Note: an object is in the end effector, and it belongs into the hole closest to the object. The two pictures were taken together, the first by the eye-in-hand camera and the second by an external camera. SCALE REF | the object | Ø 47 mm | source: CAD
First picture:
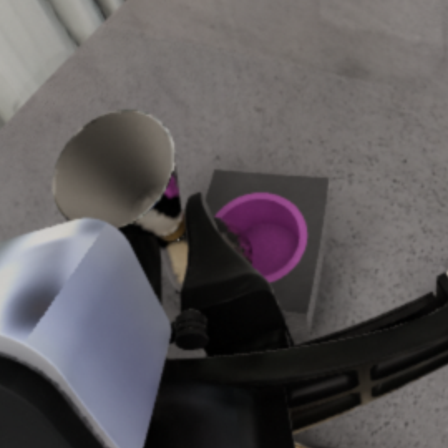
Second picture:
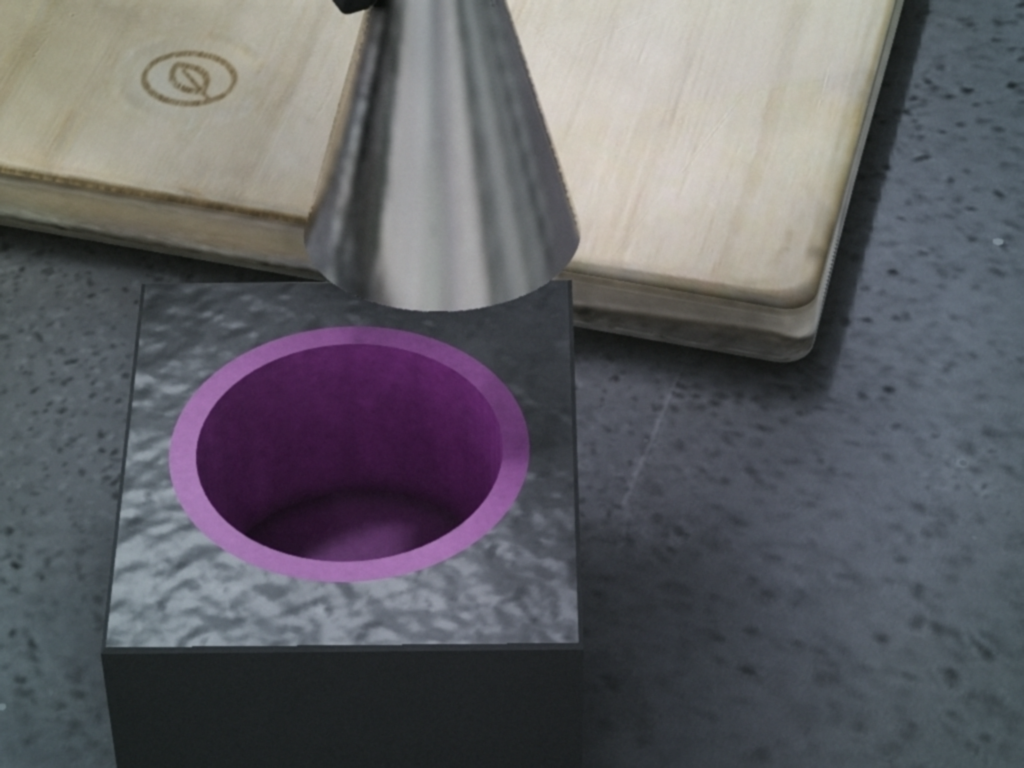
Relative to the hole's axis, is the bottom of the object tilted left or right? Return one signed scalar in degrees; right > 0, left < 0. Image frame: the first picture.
4

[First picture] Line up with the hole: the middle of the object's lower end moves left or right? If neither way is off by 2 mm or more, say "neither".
Right

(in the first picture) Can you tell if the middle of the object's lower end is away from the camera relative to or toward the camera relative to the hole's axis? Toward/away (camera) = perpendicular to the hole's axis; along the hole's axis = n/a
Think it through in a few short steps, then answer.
The first picture: bottom at [208, 258], hole at [255, 237]
The second picture: bottom at [442, 232], hole at [349, 449]
Let g be the gap along the axis, d the offset away from the first picture's camera, and s the offset to the right in the first picture
s ≈ -28.8 mm
In the first picture it looks -2.9 mm out along the axis: 0.42 g + 0.9 d + 0.12 s = -2.9
In the second picture it looks 35.7 mm out along the axis: 0.71 g - 0.59 d - 0.39 s = 35.7
Solving: g = 25.2 mm, d = -11.1 mm
So: Toward

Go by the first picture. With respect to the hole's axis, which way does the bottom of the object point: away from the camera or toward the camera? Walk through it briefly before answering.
Bottom at [208, 258]
50 mm back along its center line: [177, 231]
If it were straight, that would be at [181, 217]
The difference has a component of 10.2 px toward the camera
At about 1.99 px/mm, that's 10.2 / 1.99 = 5.1 mm
Its tail end leans asin(5.1 / 50) = 6° that way, so its bottom points away from the camera
So: Away
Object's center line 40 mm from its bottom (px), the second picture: [437, 27]
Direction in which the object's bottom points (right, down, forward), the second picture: [0.01, 0.80, 0.60]
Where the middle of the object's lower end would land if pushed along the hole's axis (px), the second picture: [445, 340]
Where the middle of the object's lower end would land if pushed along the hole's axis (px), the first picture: [218, 274]
